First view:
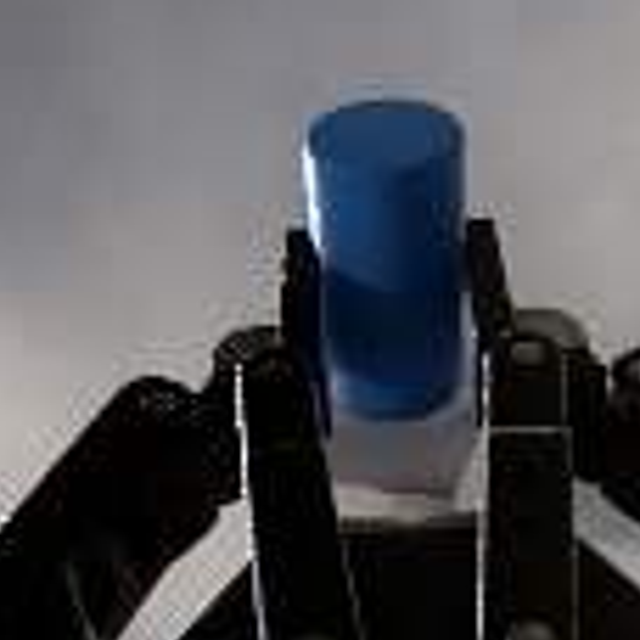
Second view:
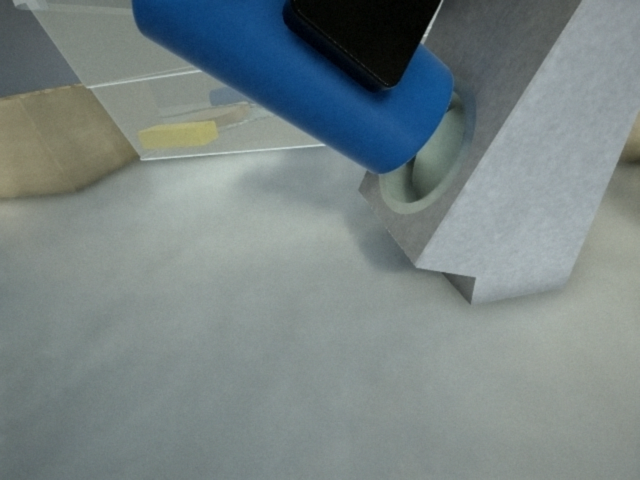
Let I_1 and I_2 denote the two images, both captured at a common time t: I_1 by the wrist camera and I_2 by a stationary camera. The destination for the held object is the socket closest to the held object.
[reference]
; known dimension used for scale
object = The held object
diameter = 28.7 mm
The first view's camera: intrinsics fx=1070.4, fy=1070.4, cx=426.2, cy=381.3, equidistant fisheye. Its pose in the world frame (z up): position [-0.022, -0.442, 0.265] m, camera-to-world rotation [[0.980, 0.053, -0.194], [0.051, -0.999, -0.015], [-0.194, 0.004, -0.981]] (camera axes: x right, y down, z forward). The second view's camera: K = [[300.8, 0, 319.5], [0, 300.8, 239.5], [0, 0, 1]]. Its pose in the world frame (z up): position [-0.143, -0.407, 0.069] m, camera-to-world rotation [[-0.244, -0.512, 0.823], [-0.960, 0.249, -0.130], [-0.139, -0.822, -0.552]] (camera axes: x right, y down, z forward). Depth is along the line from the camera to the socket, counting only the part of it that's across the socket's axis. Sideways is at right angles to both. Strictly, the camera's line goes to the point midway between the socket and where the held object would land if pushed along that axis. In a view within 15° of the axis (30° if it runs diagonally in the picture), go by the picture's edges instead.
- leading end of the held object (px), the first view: (397, 378)
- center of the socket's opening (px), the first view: (398, 392)
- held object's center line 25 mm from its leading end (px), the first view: (391, 280)
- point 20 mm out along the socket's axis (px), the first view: (392, 307)
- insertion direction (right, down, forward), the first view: [0.05, 0.88, 0.47]
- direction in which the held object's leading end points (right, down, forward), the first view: [0.02, 0.76, 0.65]
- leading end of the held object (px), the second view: (405, 123)
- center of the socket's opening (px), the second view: (417, 147)
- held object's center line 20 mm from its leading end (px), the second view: (341, 77)
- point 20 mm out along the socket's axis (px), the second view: (350, 124)
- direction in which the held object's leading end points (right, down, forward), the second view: [0.84, 0.37, 0.40]
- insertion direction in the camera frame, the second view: [0.91, 0.16, 0.37]
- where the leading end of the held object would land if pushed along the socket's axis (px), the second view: (423, 130)
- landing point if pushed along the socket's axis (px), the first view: (398, 402)
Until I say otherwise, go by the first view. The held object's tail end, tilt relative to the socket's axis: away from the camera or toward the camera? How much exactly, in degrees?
12.7° toward
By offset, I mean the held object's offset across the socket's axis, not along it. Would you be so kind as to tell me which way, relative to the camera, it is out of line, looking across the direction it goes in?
Toward the camera
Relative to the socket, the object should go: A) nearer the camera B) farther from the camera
B
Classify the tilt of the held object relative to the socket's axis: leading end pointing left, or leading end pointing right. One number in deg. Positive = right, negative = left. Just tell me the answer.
-0.5
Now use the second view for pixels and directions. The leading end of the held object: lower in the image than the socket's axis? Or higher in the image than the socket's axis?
higher
